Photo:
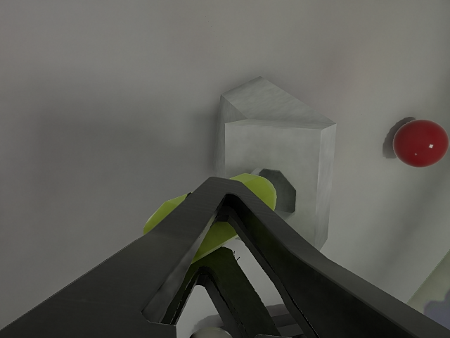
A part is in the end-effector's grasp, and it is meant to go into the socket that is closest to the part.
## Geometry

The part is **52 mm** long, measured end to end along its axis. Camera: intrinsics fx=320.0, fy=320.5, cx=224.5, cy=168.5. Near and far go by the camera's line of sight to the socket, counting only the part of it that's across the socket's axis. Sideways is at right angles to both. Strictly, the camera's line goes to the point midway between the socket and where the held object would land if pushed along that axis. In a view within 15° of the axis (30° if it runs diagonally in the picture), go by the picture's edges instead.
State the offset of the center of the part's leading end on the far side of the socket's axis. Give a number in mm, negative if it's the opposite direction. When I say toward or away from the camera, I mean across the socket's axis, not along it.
0.1
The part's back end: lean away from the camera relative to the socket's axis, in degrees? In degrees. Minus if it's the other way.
7
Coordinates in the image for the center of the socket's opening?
[267, 197]
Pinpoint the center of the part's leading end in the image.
[262, 193]
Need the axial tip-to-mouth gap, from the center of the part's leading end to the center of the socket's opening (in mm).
1.2
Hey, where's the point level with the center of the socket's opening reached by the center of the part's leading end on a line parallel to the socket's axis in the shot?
[264, 192]
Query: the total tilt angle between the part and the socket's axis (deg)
9
